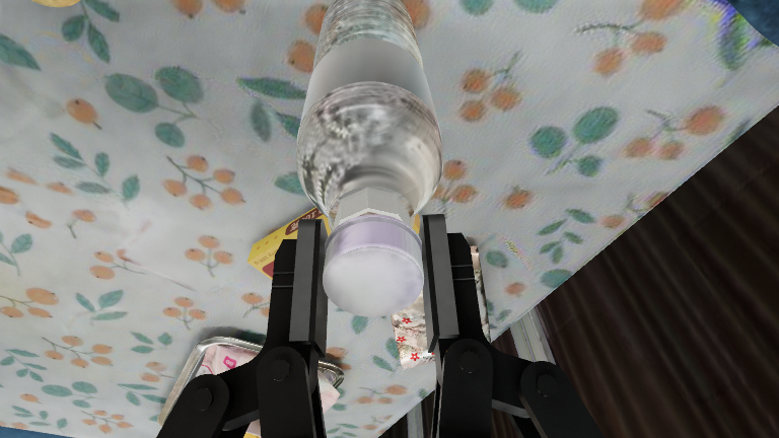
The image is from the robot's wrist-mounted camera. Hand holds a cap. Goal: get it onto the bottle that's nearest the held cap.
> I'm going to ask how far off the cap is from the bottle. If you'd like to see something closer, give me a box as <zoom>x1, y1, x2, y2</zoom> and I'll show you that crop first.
<zoom>310, 170, 460, 320</zoom>
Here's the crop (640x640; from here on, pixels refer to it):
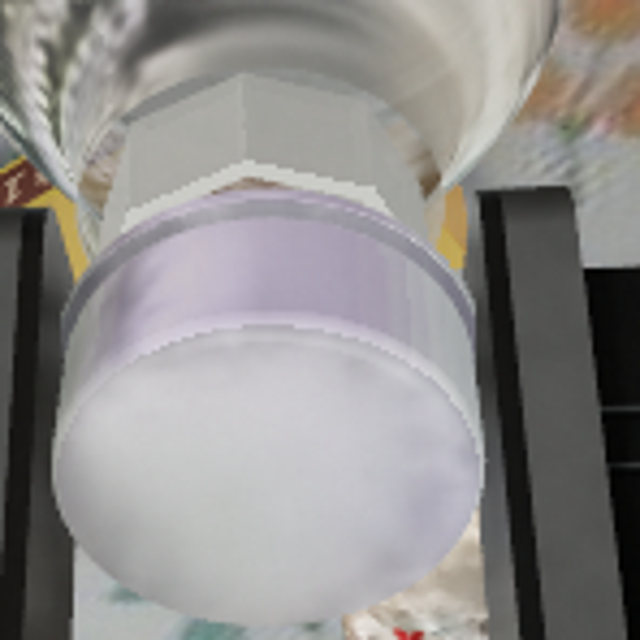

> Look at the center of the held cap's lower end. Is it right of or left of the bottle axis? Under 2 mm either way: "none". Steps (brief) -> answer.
Leading end at [270, 356], bottle at [263, 290]
Gap along the axis ≈ 7.1 mm
Pushed straight on, it lands at [268, 291]
Its miss has a component of 4.6 px right
Scale that way ≈ 12.99 px/mm
Offset = 4.6 / 12.99 = 0.4 mm
Answer: none

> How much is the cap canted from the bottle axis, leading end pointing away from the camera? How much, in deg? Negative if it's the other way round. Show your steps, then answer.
If it were straight, the cap would be seen about 45° from end-on
It's seen about 42° from end-on
Its tail end leans 45 - 42 = 3° closer to the camera, so its leading end points farther from the camera
Answer: 3
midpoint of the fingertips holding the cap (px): [269, 328]
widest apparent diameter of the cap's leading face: 424 px
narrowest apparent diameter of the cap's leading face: 318 px
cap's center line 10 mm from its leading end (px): [270, 451]
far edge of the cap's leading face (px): [273, 505]
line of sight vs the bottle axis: 43 deg
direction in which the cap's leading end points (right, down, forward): [-0.03, -0.60, 0.80]
